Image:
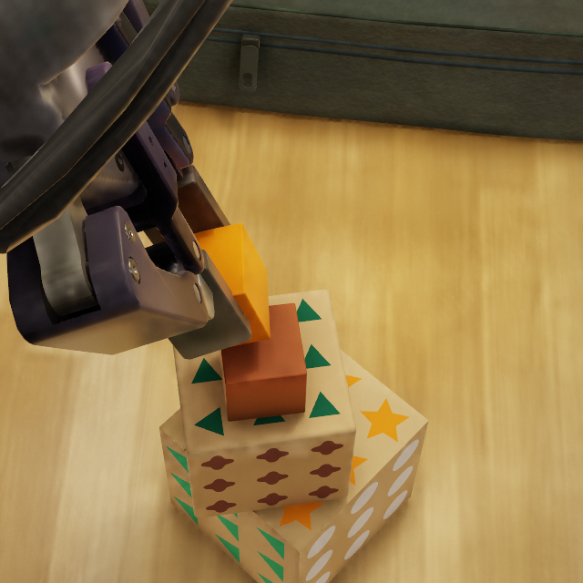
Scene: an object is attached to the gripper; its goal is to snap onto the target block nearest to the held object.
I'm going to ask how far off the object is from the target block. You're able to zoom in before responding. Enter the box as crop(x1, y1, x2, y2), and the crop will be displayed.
crop(110, 190, 390, 470)
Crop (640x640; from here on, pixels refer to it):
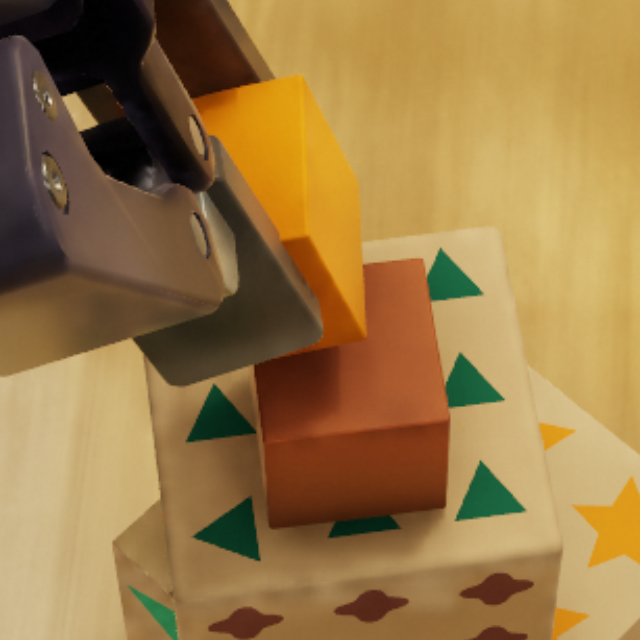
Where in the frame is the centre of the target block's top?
(345, 347)
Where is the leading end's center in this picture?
(271, 278)
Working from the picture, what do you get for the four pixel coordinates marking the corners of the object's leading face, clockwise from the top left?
(180, 219), (359, 181), (367, 341), (181, 378)
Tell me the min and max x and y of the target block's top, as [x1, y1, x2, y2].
[240, 254, 452, 443]
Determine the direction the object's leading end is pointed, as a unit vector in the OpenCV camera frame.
[0.27, 0.54, 0.80]
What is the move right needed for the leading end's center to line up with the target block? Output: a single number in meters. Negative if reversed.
0.0094
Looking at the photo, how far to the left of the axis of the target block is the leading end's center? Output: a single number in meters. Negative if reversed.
0.0094
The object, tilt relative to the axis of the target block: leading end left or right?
right
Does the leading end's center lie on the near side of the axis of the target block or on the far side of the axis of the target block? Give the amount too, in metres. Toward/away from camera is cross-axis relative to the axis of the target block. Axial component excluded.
far side, 0.0080 m
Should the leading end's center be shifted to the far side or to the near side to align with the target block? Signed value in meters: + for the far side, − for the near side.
-0.0080
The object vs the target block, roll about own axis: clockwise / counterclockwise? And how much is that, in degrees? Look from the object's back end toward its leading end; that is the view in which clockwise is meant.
clockwise, 5°
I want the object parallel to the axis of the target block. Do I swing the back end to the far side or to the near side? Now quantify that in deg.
near side, 3°
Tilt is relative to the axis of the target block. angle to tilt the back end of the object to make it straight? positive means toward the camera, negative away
+3°
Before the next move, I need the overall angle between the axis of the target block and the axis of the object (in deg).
17°
